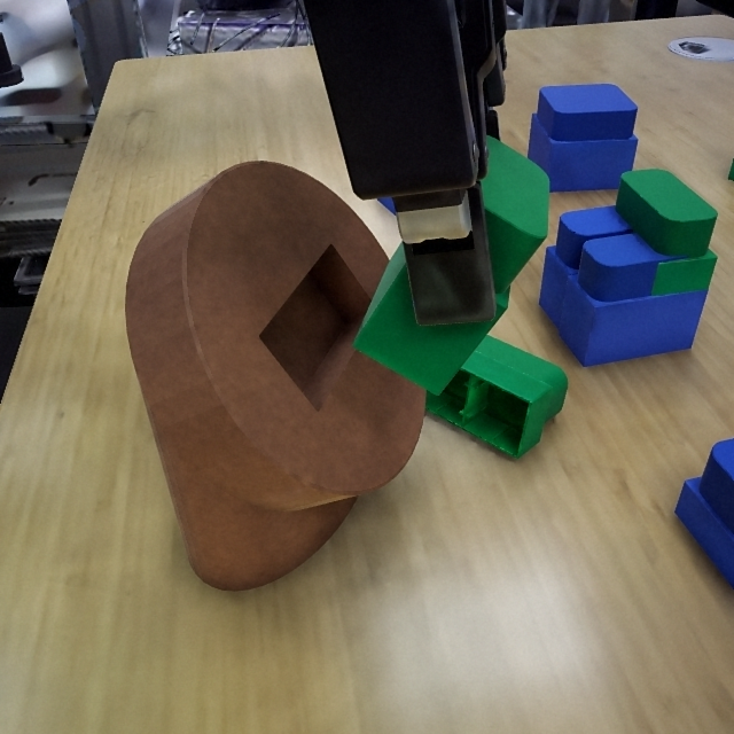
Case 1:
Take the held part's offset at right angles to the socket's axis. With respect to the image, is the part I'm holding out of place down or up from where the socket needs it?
down
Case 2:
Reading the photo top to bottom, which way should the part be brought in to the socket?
Toward the top
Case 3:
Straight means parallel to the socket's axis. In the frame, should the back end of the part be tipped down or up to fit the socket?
down
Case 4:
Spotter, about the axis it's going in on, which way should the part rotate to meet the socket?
Clockwise
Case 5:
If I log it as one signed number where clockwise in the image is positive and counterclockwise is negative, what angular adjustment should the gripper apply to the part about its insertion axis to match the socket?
2°
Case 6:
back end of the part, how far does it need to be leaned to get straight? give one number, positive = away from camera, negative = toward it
+3°
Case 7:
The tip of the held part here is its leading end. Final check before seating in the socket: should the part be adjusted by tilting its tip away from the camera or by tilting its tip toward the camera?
It should be adjusted by tilting its tip 3° toward the camera.
